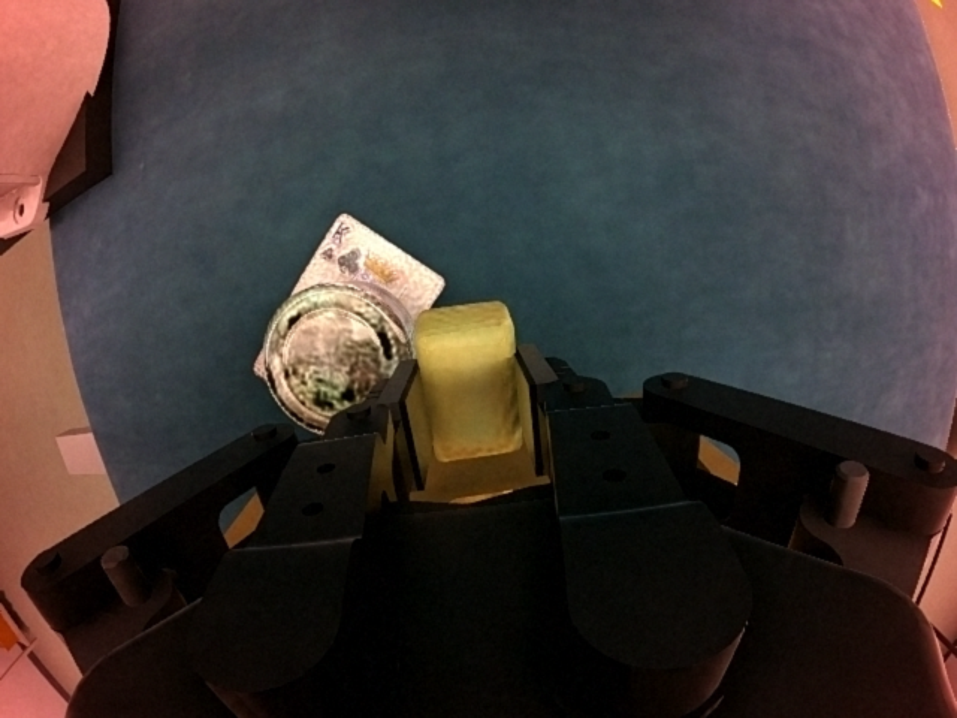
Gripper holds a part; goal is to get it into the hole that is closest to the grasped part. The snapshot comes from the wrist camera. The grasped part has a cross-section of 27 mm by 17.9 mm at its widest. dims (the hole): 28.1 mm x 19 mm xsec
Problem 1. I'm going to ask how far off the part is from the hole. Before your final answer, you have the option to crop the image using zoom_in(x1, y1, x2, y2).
zoom_in(310, 250, 720, 660)
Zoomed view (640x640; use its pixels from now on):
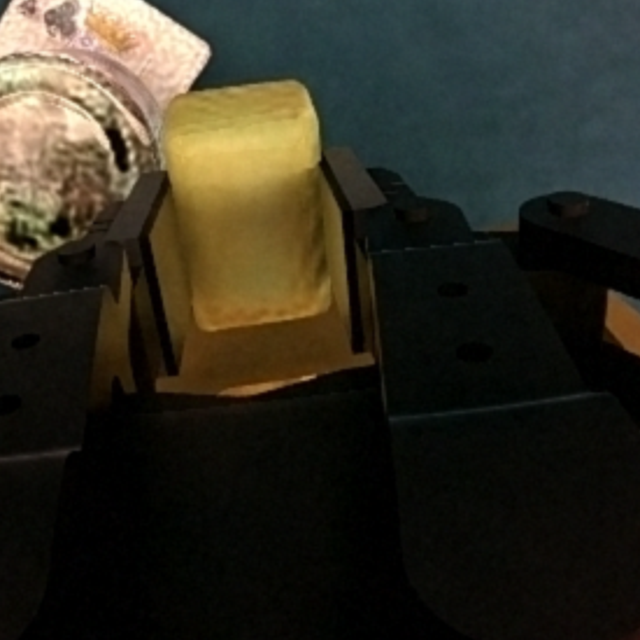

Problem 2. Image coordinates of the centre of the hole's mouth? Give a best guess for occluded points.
(282,406)

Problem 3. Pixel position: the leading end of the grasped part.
(265,306)

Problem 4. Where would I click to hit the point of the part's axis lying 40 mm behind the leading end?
(237,112)

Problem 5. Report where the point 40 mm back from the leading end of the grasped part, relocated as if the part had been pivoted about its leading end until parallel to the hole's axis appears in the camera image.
(234,104)

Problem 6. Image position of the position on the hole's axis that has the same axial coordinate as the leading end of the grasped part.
(270,333)

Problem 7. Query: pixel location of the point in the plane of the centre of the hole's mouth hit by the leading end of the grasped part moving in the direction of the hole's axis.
(275,375)

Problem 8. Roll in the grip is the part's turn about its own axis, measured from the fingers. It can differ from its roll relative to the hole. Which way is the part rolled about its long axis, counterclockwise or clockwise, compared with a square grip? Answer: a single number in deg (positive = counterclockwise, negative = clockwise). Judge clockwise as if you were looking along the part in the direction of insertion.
1

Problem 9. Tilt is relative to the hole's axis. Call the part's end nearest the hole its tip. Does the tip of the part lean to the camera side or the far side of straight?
It leans to the far side, by 10°.

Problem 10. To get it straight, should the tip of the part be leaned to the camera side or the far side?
Lean it 10° to the camera side.

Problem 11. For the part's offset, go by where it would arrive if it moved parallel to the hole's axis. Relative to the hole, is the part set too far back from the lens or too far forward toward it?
Too far back from the lens, 11.8 mm.

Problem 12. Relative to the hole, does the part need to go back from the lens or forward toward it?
Forward toward the lens, 11.8 mm.

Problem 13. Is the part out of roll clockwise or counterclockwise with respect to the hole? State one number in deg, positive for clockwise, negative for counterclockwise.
1
